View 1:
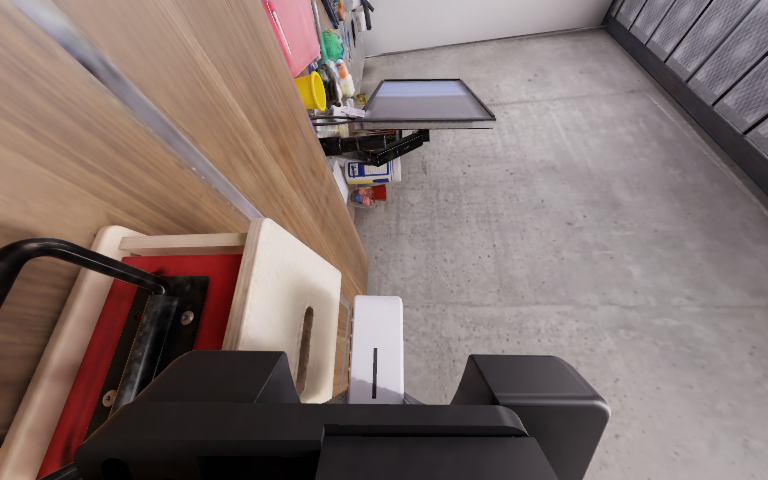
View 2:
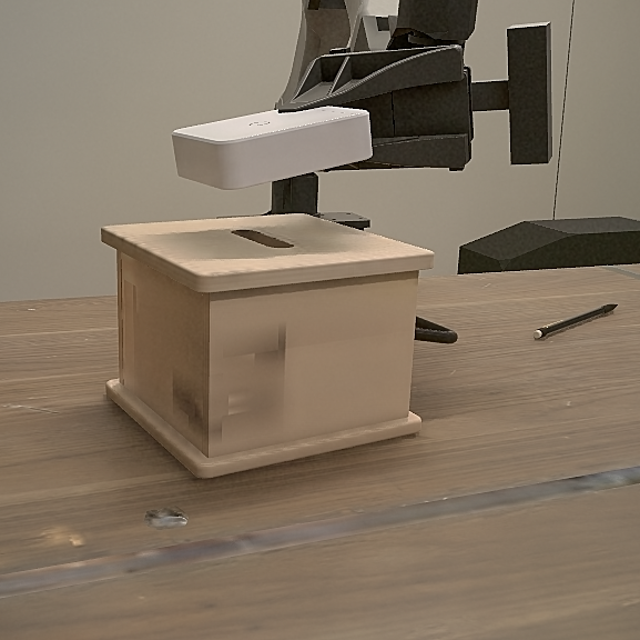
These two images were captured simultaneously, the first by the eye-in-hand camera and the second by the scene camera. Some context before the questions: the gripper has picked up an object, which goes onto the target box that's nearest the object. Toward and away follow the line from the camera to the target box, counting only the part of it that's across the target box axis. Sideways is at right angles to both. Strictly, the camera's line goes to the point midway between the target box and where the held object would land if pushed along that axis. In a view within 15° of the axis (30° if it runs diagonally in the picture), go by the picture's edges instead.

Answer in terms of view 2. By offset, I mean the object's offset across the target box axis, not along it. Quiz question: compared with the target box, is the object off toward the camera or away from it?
Away from it

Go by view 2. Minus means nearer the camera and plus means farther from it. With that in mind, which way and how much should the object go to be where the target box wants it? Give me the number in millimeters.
-11.5 mm

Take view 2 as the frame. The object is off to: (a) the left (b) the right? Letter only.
b

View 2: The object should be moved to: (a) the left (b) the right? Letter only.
a

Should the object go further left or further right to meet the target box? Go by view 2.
left

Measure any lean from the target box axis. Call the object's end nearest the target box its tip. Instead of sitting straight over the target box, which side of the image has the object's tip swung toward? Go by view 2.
Right

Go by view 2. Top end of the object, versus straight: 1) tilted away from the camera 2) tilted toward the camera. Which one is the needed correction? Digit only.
1

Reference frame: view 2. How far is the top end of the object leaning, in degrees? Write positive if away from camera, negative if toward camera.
-5°

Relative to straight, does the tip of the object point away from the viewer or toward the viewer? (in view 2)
away
